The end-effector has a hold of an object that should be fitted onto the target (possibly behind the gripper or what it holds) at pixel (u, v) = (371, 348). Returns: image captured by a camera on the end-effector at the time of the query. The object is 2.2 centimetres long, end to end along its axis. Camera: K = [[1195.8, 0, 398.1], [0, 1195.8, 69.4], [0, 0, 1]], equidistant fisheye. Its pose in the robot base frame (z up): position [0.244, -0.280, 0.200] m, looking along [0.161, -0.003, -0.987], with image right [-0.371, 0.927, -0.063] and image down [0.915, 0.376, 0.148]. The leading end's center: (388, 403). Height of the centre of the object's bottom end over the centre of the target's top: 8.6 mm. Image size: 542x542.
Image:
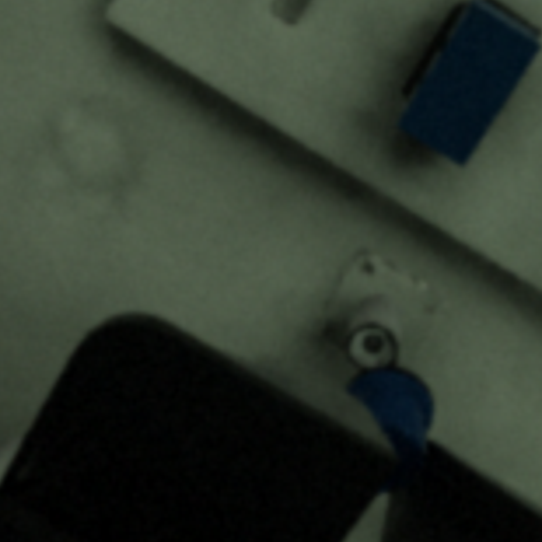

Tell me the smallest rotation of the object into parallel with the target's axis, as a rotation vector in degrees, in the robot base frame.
[1, -8, 0]

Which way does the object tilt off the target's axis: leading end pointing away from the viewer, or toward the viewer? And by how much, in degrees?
toward, 8°

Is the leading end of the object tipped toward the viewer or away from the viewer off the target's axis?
toward

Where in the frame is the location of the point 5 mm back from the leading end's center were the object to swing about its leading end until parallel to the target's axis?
(385, 417)

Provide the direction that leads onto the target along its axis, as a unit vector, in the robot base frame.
[0.00, 0.00, -1.00]

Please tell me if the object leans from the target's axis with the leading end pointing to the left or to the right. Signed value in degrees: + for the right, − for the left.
0

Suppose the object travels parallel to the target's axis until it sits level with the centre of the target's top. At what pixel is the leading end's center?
(391, 381)

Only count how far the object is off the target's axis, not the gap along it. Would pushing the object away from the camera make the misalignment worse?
Yes

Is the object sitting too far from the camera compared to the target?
Yes

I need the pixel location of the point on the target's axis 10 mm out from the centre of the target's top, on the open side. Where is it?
(366, 372)

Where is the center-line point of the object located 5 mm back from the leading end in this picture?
(384, 420)

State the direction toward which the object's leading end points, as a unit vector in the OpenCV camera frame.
[0.09, -0.28, 0.96]

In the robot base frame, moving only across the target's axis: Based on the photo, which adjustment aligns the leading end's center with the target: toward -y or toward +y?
-y

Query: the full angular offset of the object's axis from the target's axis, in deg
8°
